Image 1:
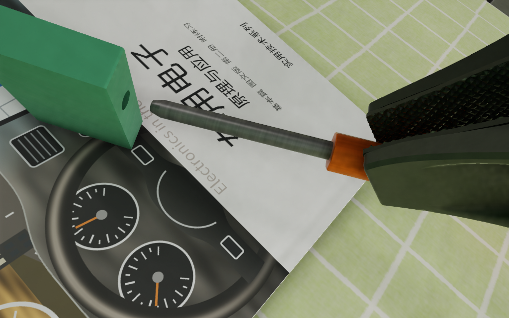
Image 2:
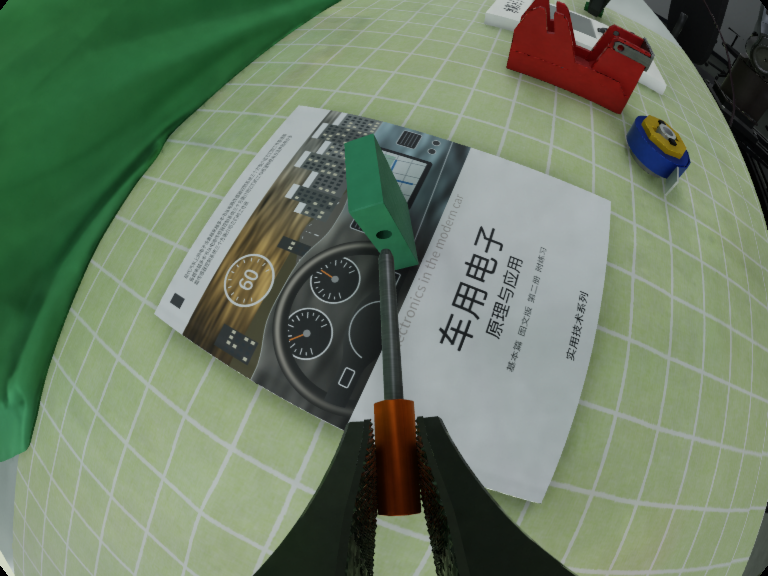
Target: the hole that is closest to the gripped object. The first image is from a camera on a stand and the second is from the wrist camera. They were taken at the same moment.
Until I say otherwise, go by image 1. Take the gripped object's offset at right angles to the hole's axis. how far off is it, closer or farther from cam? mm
closer, 2 mm
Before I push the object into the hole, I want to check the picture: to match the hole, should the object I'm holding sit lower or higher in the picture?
lower
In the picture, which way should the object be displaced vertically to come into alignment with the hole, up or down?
Down
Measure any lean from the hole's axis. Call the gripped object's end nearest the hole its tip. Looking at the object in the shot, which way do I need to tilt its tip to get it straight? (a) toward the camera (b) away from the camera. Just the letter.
a
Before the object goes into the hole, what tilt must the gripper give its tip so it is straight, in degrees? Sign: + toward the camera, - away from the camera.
+11.1°
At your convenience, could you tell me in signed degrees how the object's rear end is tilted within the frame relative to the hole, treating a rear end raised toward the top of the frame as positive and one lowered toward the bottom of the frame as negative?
+4.0°
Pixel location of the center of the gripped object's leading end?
x=152, y=106
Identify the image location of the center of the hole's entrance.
x=125, y=100
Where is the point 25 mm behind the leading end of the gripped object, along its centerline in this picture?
x=225, y=124
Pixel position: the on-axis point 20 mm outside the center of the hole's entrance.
x=184, y=119
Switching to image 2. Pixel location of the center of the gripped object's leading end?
x=385, y=251
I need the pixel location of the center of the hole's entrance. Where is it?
x=384, y=234
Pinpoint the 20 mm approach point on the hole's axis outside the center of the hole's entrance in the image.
x=389, y=278
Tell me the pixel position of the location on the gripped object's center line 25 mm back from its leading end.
x=388, y=306
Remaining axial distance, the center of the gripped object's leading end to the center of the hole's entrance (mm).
9 mm
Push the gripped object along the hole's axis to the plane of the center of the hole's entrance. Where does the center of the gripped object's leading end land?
x=383, y=232
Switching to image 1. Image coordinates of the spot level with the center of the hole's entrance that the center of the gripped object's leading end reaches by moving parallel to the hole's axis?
x=125, y=97
